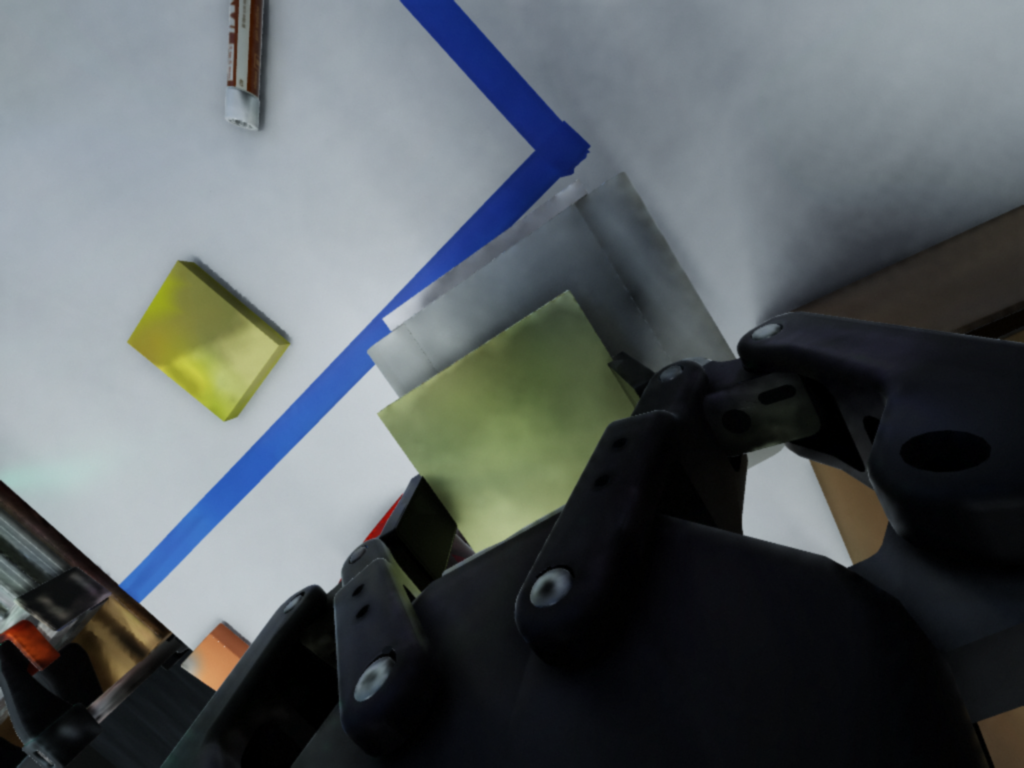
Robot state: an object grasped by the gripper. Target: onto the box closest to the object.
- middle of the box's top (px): [566, 394]
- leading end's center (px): [532, 439]
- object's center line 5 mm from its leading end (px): [531, 443]
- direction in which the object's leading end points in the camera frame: [0.09, -0.19, 0.98]
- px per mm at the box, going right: 2.8
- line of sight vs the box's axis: 12°
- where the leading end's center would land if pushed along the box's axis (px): [532, 435]
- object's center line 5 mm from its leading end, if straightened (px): [531, 443]
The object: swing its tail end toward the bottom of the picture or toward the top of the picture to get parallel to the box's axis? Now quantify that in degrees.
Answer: 0°
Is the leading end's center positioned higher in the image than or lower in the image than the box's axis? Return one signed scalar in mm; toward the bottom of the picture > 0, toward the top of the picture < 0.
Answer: 16
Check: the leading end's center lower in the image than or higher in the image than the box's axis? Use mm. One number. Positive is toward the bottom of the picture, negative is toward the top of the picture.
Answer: 16
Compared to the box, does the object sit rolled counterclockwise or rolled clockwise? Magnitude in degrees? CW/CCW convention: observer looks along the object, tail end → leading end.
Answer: 1° clockwise
